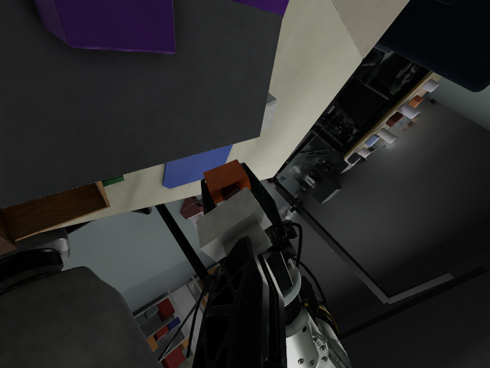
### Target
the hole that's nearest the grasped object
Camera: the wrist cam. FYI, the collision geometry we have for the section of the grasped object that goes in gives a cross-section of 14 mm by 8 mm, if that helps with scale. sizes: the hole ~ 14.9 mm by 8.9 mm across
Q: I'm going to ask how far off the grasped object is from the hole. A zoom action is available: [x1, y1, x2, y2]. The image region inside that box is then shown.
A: [190, 170, 290, 270]
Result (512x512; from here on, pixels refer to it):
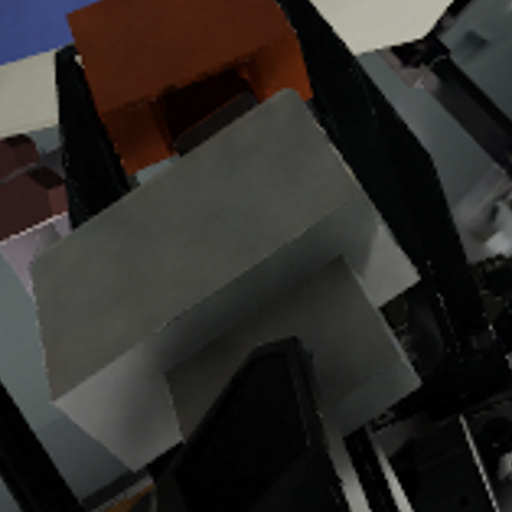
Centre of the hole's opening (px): (211, 105)
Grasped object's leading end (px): (218, 124)
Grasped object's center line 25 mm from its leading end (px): (266, 219)
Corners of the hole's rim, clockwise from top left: (152, 102), (251, 61), (267, 108), (172, 148)
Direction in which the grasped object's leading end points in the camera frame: [-0.30, -0.47, 0.83]
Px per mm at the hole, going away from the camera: 4.9
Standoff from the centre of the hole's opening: 2.1 mm
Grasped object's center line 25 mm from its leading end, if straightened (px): (269, 236)
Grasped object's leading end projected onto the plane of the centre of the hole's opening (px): (215, 116)
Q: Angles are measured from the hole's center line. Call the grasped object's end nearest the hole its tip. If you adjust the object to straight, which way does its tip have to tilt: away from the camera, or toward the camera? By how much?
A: Toward the camera, 7 degrees
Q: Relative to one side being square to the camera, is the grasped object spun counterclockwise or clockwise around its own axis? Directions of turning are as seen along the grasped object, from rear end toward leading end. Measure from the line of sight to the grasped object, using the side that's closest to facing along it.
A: Counterclockwise
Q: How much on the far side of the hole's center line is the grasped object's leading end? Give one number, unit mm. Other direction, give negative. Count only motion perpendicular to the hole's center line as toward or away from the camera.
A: +2.3
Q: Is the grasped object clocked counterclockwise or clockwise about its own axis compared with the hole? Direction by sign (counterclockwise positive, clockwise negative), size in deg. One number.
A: +14
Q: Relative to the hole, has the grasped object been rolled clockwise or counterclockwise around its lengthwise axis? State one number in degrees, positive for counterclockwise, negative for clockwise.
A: +14
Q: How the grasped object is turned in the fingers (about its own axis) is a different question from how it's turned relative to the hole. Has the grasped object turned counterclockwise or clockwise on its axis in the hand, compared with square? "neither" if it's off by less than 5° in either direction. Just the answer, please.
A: neither
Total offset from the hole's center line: 2.3 mm
